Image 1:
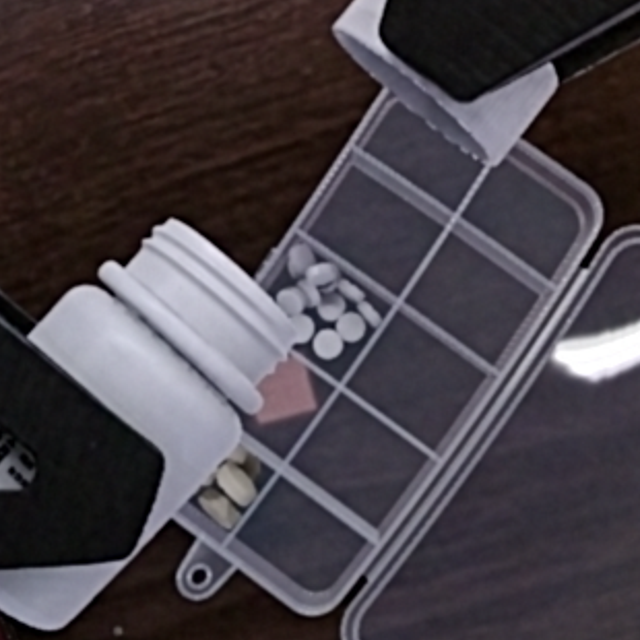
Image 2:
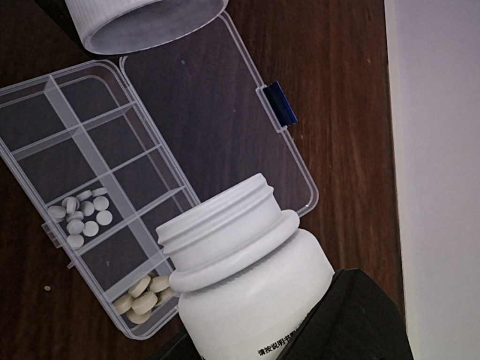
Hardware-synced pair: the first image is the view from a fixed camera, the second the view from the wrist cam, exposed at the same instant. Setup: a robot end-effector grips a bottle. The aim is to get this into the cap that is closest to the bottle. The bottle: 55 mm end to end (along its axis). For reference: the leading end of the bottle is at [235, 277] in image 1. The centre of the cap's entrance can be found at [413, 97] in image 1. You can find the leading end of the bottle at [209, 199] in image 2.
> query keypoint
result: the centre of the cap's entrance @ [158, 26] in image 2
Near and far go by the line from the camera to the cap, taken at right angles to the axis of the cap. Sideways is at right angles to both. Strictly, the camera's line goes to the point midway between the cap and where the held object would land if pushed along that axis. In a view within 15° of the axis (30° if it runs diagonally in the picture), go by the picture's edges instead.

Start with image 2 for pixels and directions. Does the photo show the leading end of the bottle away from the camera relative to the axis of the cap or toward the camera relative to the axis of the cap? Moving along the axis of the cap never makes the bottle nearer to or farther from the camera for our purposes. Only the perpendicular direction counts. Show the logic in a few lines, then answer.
Image 2: leading end at [209, 199], cap at [158, 26]
Image 1: leading end at [235, 277], cap at [413, 97]
Let g be the gap along the axis, d the offset away from image 2's camera, and s the offset to the right in image 2
s ≈ -2.7 mm
In image 2 it looks 34.3 mm out along the axis: 0.97 g + 0.26 d = 34.3
In image 1 it looks -3.2 mm across the axis (right is positive): 0.64 d + 0.77 s = -3.2
Solving: g = 35.8 mm, d = -1.8 mm
So: toward

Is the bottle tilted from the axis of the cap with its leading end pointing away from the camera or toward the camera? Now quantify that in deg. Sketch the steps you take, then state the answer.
Leading end at [209, 199]
30 mm back along its center line: [275, 324]
If it were straight, that would be at [255, 320]
The difference has a component of 15.5 px toward the camera
At about 2.65 px/mm, that's 15.5 / 2.65 = 5.8 mm
Its rear end leans asin(5.8 / 30) = 11° that way, so its leading end points away from the camera
So: away, 11°
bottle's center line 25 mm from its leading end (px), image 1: [117, 407]
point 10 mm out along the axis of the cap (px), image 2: [177, 76]
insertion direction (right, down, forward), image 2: [-0.33, -0.92, -0.19]
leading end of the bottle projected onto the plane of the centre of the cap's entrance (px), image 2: [144, 28]
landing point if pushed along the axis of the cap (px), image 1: [396, 82]

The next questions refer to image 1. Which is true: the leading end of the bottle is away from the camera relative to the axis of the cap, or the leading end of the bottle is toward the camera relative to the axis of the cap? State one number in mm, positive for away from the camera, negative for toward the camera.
+0.5
